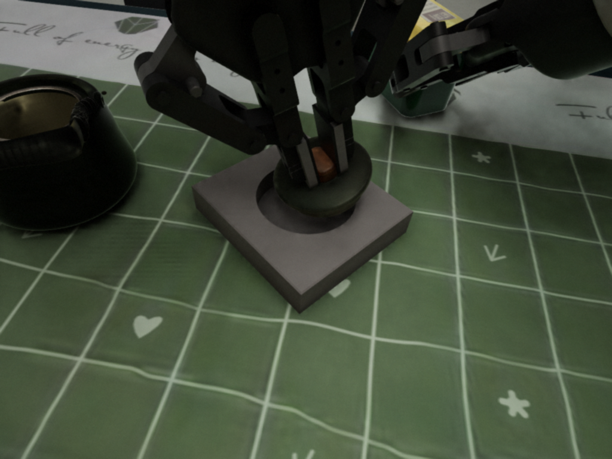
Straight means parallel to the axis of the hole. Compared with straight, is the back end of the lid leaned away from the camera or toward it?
Toward the camera

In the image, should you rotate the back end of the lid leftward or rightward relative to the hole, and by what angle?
Rightward, 14°

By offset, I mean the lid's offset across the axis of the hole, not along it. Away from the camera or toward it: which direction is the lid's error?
Away from the camera.

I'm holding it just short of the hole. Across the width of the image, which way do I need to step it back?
To the left.
